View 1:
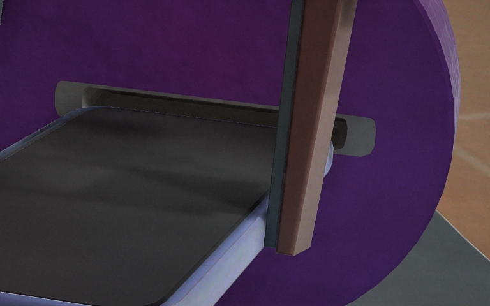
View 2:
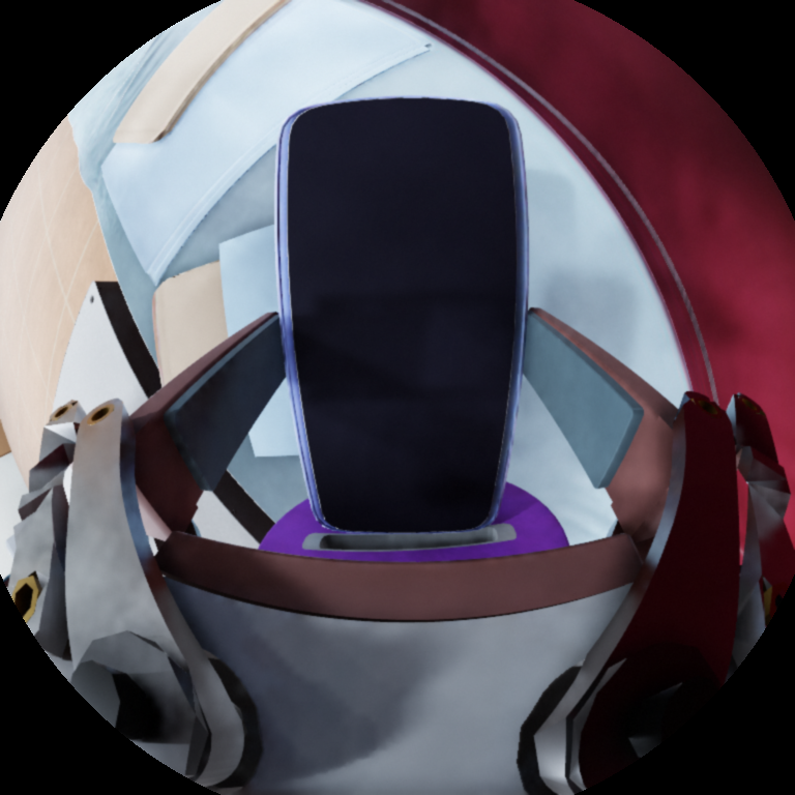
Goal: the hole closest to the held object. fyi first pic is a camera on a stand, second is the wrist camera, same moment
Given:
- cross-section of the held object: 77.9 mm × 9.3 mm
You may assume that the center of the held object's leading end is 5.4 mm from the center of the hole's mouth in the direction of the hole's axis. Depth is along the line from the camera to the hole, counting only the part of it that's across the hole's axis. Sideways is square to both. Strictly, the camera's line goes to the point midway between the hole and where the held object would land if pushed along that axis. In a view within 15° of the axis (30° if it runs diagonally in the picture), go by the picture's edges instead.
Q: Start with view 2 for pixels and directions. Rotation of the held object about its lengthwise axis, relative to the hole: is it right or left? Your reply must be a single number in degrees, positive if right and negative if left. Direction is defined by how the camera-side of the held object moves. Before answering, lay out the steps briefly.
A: Across its leading end, its midline runs from [331, 526] to [480, 525]
Matched to the hole, that would run from [331, 525] to [480, 527]
So it's rolled about 1° right
Final answer: +1
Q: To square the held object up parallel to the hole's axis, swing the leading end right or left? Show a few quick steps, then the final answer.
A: Leading end at [405, 528]
50 mm back along its center line: [404, 425]
If it were straight, that would be at [393, 420]
The difference has a component of 10.5 px right
At about 2.84 px/mm, that's 10.5 / 2.84 = 3.7 mm
Its tail end leans asin(3.7 / 50) = 4° that way, so its leading end points left
Final answer: Right
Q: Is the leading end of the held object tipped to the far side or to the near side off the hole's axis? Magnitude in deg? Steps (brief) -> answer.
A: If it were straight, the held object would be seen about 51° from end-on
It's seen about 44° from end-on
Its tail end leans 51 - 44 = 7° to the near side, so its leading end points to the far side
Final answer: Far side, 7°
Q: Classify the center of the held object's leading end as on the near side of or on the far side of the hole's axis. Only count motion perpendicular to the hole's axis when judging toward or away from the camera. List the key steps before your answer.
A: View 2: leading end at [405, 528], hole at [406, 541]
View 1: leading end at [208, 131], hole at [212, 118]
Let g be the gap along the axis, d the offset away from view 2's camera, and s the offset to the right in view 2
s ≈ 0.2 mm
In view 2 it looks 5.5 mm out along the axis: 0.75 g + 0.66 d = 5.5
In view 1 it looks 1.0 mm across the axis (right is positive): 0.52 d - 0.85 s = 1.0
Solving: g = 5.4 mm, d = 2.2 mm
Final answer: Far side
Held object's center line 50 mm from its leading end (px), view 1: [155, 173]
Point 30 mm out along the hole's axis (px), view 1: [191, 154]
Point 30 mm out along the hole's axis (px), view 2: [400, 483]
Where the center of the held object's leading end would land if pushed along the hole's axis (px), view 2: [406, 538]
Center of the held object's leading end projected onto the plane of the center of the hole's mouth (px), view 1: [212, 125]
